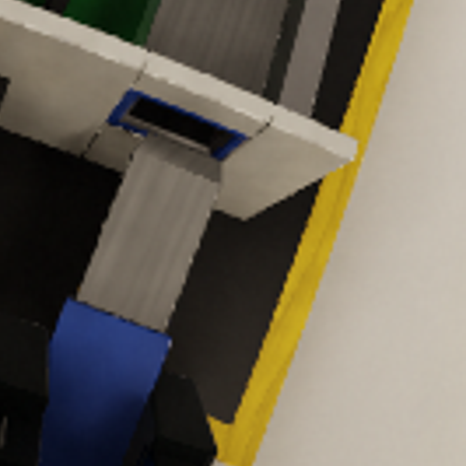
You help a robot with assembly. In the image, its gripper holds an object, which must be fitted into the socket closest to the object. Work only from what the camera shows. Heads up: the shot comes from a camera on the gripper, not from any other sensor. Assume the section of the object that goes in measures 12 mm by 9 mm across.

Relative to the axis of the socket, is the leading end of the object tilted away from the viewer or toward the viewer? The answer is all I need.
toward
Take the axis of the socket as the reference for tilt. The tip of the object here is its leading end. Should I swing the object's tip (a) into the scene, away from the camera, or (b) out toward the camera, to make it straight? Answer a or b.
a
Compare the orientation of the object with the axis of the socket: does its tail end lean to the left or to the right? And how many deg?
left, 4 deg
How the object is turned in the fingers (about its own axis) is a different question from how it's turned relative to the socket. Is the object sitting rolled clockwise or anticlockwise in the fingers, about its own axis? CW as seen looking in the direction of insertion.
anticlockwise
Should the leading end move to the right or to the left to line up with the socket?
left
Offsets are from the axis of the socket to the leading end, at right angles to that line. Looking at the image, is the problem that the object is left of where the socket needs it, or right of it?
It's right of it.
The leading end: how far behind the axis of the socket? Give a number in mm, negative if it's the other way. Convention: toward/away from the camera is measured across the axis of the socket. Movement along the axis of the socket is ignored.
-3
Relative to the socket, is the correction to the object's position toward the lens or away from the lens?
Away from the lens
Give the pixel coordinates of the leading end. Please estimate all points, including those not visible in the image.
(182, 149)
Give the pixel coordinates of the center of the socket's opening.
(175, 129)
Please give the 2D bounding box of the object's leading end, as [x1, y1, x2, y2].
[141, 129, 226, 168]
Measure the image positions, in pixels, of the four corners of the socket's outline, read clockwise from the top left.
(138, 97), (234, 136), (208, 157), (119, 123)
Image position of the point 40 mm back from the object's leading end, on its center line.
(72, 436)
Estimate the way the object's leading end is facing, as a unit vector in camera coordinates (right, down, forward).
[0.36, -0.93, -0.01]
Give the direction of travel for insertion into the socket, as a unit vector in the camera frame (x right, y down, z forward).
[0.29, -0.94, 0.20]
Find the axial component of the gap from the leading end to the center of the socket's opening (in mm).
4 mm
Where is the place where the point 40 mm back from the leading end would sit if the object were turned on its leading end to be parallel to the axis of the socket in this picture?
(90, 449)
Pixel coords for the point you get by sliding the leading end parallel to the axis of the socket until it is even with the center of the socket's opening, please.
(190, 125)
